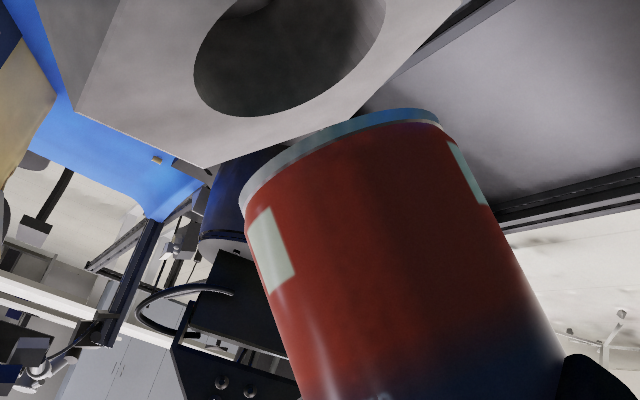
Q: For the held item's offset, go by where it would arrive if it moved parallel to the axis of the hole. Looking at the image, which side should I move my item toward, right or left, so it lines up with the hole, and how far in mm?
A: Right, 4 mm
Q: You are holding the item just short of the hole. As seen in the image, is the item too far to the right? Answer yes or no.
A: No
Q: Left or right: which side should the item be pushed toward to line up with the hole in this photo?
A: right
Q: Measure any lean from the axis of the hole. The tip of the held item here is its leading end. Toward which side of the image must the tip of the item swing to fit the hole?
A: Left
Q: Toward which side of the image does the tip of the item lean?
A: Right
